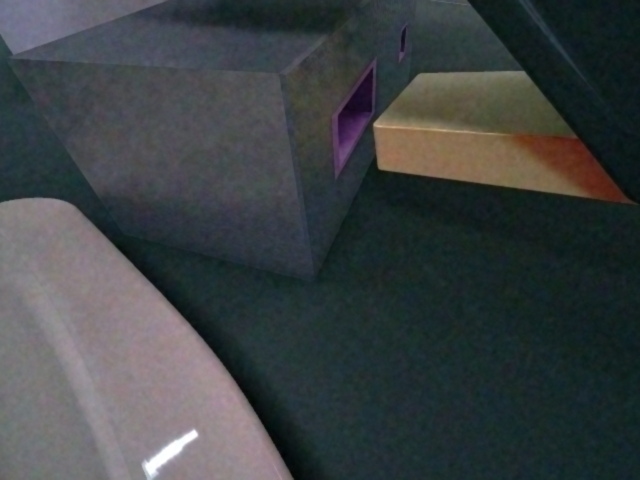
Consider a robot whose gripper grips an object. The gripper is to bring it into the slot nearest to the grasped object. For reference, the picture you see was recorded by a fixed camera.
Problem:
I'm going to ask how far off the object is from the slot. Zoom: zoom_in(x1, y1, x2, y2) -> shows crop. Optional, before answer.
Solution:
zoom_in(260, 0, 630, 370)
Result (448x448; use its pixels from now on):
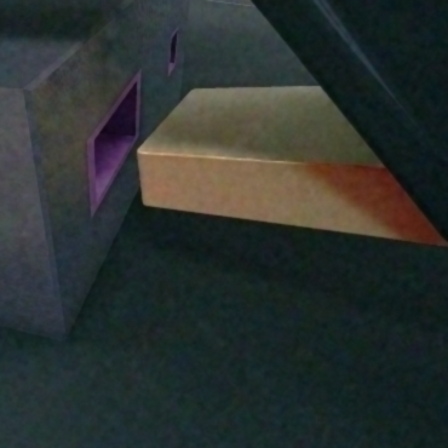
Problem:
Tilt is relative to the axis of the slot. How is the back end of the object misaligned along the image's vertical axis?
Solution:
Tilted up
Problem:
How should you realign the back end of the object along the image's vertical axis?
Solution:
Tilt it down
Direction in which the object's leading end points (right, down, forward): [-0.83, -0.23, 0.51]
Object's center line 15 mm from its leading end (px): [258, 148]
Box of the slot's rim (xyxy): [93, 80, 137, 202]
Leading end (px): [167, 144]
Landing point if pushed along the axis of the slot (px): [118, 139]
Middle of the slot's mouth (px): [118, 137]
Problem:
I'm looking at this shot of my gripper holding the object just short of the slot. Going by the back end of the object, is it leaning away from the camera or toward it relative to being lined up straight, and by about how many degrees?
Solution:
Toward the camera, 13°
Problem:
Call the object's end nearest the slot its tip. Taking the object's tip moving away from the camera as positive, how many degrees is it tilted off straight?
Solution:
13°
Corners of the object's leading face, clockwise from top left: [192, 88], [193, 138], [140, 205], [134, 152]
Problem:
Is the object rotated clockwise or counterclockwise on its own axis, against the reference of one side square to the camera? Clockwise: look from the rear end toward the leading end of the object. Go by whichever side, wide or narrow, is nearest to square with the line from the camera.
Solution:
Counterclockwise
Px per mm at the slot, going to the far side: 1.4
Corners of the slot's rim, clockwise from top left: [137, 80], [135, 135], [96, 202], [93, 140]
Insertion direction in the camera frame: [-0.93, -0.20, 0.30]
